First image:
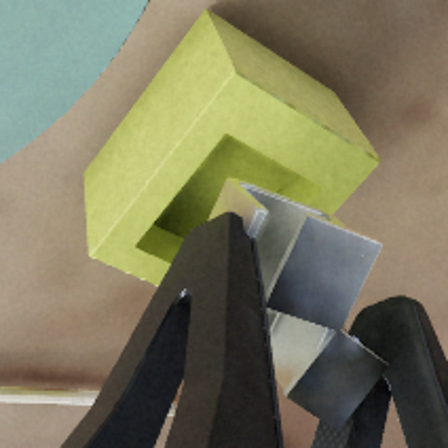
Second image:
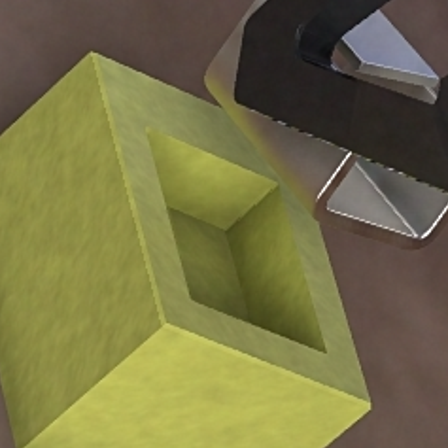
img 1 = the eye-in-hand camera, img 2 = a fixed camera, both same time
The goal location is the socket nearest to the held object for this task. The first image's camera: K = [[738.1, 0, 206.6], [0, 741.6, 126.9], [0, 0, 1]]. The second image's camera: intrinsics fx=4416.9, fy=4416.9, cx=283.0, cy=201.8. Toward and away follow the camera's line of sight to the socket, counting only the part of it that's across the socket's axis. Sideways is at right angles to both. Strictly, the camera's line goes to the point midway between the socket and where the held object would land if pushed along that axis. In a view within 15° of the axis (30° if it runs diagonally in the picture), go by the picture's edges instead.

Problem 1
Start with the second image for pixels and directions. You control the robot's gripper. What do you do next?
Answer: Swing the held object's rear end 12° down in the image and 11° towards the camera, pivoting on its leading end. Turn it 8° clockwise, as seen from its rear end. Move the held object 0.5 mm down in the image. Then guide it straight in.

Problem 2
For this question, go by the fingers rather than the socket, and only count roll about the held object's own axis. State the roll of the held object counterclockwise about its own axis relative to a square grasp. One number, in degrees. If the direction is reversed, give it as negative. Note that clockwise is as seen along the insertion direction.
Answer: 7
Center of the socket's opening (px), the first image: (228, 217)
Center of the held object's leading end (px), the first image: (243, 266)
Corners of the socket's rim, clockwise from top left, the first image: (225, 132), (322, 188), (231, 291), (133, 247)
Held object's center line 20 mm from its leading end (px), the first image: (286, 317)
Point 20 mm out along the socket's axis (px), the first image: (249, 280)
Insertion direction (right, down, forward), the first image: [-0.18, -0.50, 0.85]
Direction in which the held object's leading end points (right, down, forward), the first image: [-0.32, -0.26, 0.91]
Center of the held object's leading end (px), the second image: (308, 171)
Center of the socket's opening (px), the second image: (235, 239)
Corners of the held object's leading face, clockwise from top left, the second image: (197, 86), (310, 125), (419, 255), (306, 219)
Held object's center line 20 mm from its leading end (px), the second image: (387, 61)
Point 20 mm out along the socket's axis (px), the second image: (327, 158)
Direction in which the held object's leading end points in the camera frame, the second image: [-0.56, 0.77, 0.29]
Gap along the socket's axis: 16.5 mm
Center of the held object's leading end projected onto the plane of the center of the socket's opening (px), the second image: (232, 237)
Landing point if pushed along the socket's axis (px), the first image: (227, 215)

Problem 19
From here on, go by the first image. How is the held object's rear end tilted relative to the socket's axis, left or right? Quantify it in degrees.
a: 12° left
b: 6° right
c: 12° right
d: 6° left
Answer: c

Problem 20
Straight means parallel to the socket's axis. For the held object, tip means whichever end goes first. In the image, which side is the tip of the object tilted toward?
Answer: Left
